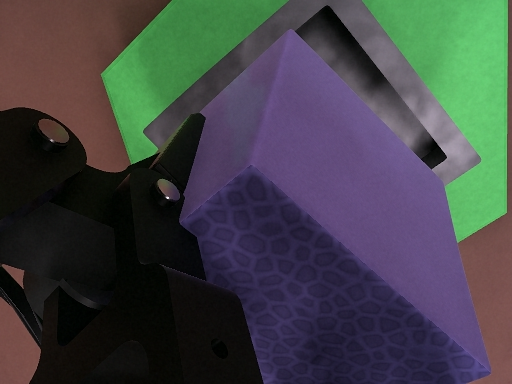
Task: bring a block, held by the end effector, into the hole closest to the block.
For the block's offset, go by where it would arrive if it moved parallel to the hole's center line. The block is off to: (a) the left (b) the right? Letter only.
a

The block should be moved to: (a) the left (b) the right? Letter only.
b

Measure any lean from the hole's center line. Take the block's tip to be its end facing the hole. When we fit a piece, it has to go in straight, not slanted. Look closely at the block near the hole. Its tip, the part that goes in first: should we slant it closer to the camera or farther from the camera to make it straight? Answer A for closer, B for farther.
B

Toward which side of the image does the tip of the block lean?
Right

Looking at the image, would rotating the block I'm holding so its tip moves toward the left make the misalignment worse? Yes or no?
No

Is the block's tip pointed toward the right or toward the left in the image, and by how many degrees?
Toward the right, 4°

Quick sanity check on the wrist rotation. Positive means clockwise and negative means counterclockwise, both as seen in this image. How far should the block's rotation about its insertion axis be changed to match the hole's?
4°

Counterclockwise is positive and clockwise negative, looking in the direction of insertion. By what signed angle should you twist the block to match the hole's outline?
-4°

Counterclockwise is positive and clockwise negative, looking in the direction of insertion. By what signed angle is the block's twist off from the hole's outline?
+4°
